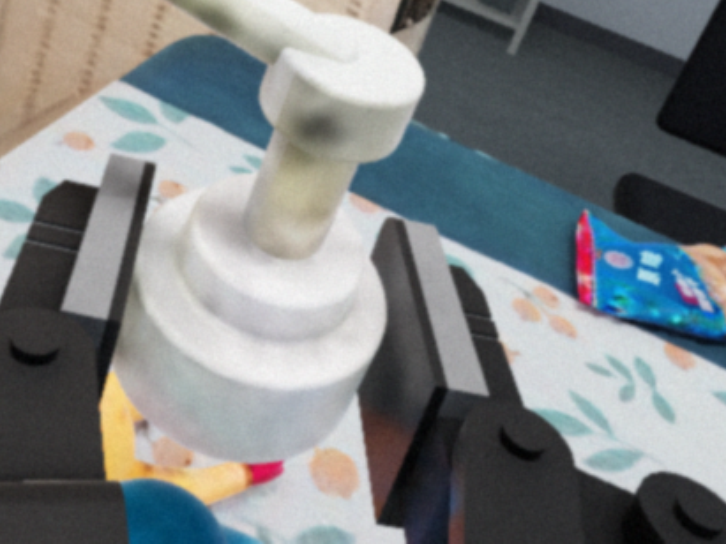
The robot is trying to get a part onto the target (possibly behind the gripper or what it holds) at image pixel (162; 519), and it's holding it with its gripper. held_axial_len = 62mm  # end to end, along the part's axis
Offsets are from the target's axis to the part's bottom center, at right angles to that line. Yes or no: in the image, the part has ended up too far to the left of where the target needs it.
No
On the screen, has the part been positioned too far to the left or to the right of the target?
It has been positioned too far to the right.
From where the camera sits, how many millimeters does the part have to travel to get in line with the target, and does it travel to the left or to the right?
0.8 mm, to the left
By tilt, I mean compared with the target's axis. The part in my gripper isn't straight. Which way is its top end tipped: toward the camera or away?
Toward the camera.
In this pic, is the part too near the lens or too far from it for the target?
Too far
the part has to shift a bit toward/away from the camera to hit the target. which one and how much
toward, 3.9 mm
